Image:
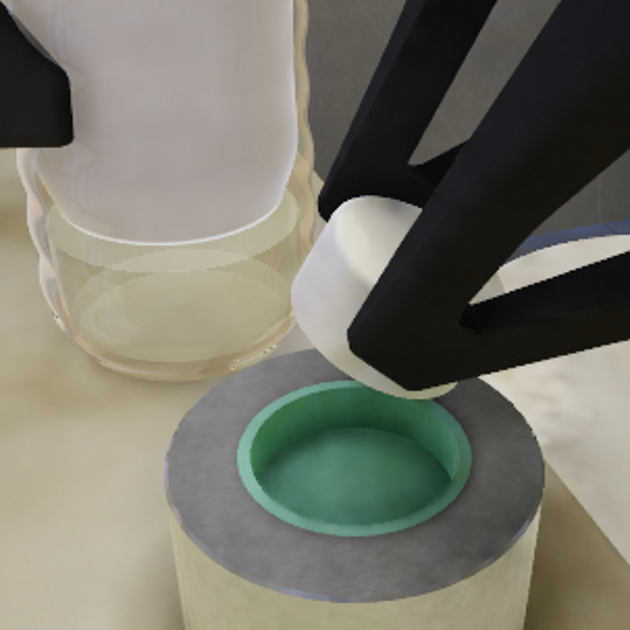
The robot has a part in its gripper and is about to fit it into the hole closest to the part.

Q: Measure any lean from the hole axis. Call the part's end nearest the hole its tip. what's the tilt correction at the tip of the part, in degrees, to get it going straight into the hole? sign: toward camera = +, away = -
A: +5°
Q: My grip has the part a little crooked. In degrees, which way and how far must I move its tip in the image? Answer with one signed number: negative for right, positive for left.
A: -26°
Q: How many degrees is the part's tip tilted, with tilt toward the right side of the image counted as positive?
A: -26°
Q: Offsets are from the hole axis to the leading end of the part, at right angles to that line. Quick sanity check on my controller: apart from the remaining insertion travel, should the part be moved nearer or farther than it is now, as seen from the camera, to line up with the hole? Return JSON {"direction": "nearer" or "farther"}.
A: {"direction": "nearer"}
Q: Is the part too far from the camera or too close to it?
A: Too far from the camera, by 10.9 mm.
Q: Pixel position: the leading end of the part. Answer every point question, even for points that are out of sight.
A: x=378, y=326
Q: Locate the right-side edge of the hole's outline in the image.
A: x=458, y=451
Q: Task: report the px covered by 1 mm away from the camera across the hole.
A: 4.2
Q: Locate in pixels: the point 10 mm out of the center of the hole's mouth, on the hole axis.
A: x=354, y=400
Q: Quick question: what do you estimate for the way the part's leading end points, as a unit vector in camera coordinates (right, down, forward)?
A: [-0.44, 0.71, 0.55]
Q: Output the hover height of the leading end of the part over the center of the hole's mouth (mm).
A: 16.3 mm
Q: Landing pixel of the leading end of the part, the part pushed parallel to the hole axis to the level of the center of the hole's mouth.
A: x=376, y=407
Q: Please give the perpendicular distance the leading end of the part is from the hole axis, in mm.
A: 11.5 mm
